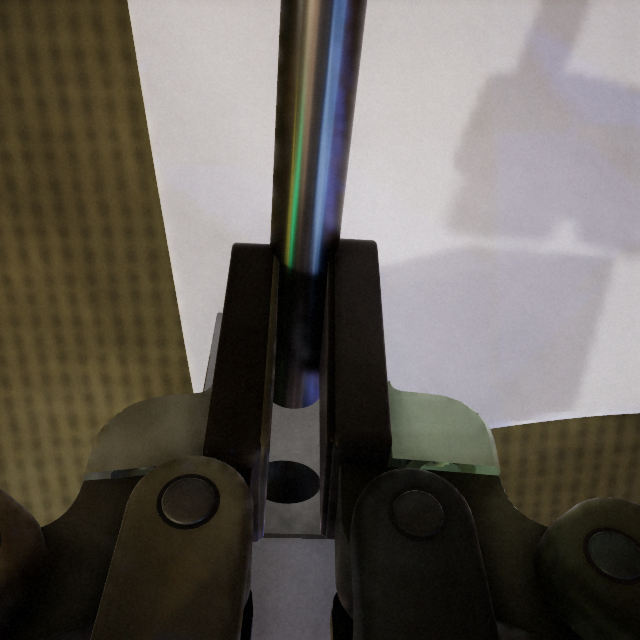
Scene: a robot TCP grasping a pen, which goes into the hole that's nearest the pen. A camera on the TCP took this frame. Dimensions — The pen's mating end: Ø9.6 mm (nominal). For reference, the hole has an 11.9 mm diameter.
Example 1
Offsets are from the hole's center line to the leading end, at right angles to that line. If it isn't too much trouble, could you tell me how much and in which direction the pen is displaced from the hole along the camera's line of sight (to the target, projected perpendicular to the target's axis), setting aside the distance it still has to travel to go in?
3.5 mm away from the camera
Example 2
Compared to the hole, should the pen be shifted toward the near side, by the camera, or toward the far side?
Toward the near side, 3.5 mm.
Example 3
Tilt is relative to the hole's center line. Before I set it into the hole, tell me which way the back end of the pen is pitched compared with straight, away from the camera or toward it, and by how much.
Toward the camera by 15°
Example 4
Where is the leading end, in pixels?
(292, 391)
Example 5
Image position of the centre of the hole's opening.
(285, 481)
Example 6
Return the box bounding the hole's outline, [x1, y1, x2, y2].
[249, 460, 320, 503]
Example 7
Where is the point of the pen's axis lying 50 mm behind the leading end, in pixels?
(316, 92)
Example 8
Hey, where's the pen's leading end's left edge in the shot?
(263, 388)
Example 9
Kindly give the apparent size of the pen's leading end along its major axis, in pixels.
58 px
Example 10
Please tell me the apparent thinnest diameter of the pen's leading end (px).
41 px
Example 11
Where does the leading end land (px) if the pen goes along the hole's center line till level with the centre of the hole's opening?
(286, 468)
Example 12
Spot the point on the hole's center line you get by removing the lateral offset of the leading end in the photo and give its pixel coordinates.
(291, 401)
